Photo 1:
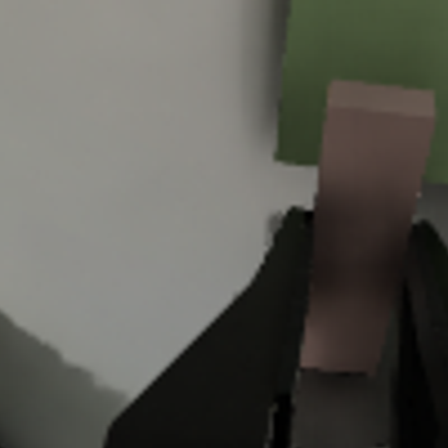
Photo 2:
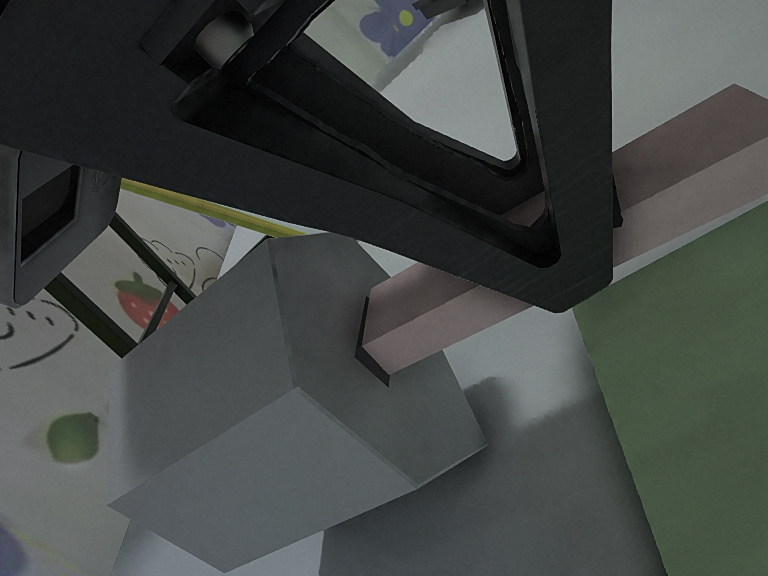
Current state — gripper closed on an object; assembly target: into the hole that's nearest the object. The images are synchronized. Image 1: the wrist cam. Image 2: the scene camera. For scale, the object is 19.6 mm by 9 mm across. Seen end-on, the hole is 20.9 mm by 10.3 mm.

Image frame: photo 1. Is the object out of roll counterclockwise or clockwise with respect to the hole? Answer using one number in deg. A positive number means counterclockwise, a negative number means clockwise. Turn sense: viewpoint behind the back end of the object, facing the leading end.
1
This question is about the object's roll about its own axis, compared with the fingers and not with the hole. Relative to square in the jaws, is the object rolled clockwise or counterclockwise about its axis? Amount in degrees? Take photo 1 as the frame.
clockwise, 1°
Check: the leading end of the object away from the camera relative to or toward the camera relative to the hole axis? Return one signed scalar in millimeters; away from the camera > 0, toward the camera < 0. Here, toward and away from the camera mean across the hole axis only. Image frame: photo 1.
-2
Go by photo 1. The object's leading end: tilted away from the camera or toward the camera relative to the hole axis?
toward
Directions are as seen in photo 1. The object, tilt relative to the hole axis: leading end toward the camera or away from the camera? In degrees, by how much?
toward, 5°
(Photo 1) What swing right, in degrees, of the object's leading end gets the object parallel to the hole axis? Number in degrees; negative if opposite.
-1
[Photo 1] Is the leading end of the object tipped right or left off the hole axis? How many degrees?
right, 1°
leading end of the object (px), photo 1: (336,356)
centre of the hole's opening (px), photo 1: (334,355)
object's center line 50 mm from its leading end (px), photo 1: (363,204)
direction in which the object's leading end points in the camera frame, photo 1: [-0.11, 0.75, 0.65]
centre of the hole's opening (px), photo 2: (376,338)
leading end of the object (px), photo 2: (379,329)
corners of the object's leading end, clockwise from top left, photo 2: (370,288), (393,315), (388,375), (361,346)
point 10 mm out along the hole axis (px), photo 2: (413,316)
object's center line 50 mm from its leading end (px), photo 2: (610,208)
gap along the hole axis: 2 mm
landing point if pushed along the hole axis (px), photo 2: (371,334)
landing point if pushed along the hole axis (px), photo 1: (335,361)
